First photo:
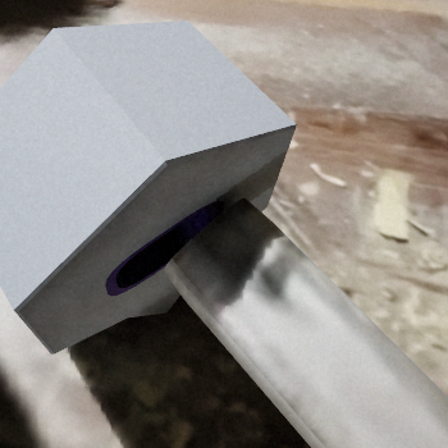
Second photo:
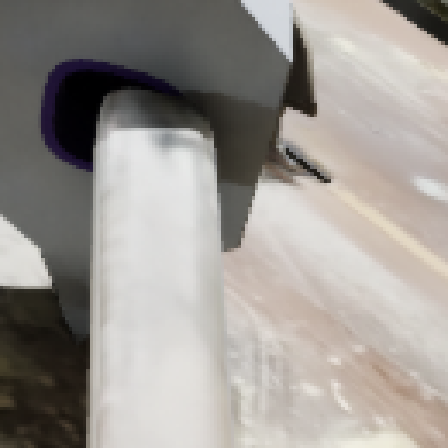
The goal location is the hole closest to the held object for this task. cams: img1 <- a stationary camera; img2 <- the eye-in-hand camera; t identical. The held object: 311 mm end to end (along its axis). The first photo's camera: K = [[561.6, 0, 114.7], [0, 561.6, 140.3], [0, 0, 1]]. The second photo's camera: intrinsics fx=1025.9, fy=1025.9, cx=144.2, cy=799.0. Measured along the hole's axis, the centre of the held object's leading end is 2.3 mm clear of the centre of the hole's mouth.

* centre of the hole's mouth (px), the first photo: [166, 248]
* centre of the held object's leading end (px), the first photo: [202, 233]
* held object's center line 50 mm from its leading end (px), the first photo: [376, 417]
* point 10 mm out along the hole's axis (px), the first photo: [193, 283]
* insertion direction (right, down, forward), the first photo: [-0.55, -0.69, 0.48]
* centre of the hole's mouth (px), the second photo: [115, 124]
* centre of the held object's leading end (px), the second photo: [153, 128]
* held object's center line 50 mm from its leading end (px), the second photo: [158, 276]
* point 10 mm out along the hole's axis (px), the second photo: [111, 144]
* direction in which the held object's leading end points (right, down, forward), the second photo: [-0.02, -0.89, 0.45]
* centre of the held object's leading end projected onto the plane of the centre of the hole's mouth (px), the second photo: [153, 123]
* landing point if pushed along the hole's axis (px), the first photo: [196, 225]

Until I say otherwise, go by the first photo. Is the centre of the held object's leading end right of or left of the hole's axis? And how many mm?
right, 8.7 mm

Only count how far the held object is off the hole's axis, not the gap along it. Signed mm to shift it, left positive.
8.7 mm

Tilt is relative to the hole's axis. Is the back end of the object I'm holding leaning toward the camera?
No.

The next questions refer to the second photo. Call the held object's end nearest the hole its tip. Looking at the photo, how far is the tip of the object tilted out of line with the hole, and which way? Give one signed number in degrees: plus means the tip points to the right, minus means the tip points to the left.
-6°

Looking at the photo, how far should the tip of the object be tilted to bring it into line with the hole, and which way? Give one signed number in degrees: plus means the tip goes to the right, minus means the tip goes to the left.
6°

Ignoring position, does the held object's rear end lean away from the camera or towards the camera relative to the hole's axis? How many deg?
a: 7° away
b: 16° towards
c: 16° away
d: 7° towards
a

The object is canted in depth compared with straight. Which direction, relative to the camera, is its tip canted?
Toward the camera
